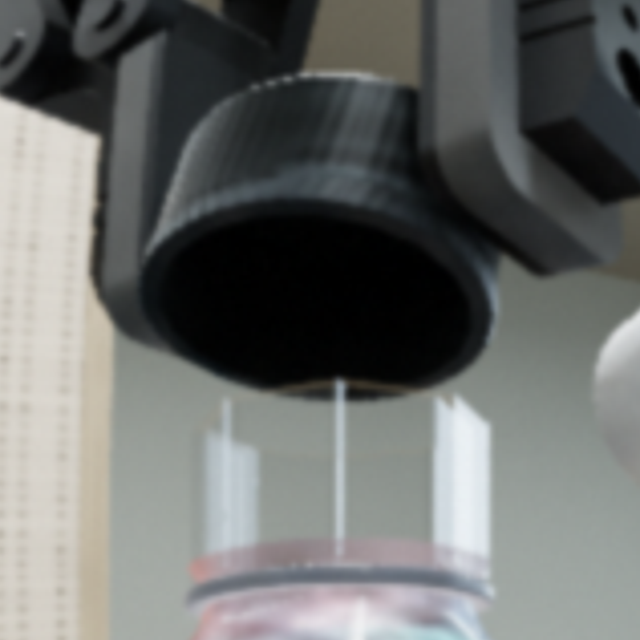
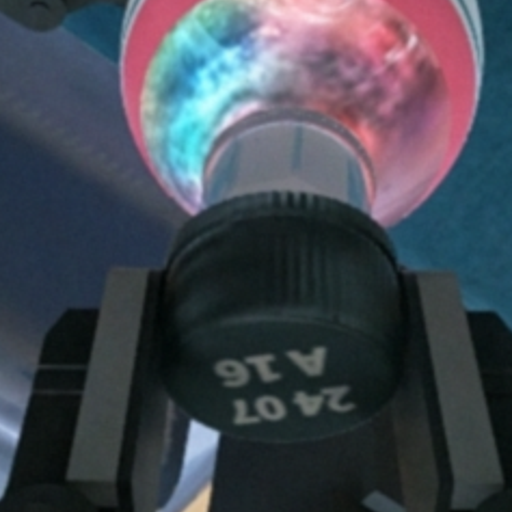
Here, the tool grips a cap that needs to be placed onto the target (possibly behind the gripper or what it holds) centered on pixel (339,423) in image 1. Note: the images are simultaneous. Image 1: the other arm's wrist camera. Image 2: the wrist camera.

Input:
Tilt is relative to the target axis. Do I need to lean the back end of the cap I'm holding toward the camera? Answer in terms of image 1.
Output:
Yes.

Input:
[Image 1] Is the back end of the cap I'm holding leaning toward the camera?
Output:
No.

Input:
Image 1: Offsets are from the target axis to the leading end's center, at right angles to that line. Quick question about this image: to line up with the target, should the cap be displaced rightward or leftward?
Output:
It should be displaced rightward.

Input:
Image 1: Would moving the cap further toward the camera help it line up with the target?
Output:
No

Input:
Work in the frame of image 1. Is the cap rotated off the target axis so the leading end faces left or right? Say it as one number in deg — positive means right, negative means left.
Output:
-8

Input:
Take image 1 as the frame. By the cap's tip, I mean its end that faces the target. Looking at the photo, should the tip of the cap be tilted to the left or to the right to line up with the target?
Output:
To the right.
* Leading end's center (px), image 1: (314, 311)
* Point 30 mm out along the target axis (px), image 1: (345, 148)
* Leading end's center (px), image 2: (281, 267)
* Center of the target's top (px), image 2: (282, 245)
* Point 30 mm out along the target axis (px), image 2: (268, 381)
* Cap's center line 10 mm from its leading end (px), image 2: (281, 329)
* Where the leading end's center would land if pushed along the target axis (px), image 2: (285, 225)
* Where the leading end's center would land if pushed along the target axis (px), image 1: (312, 416)
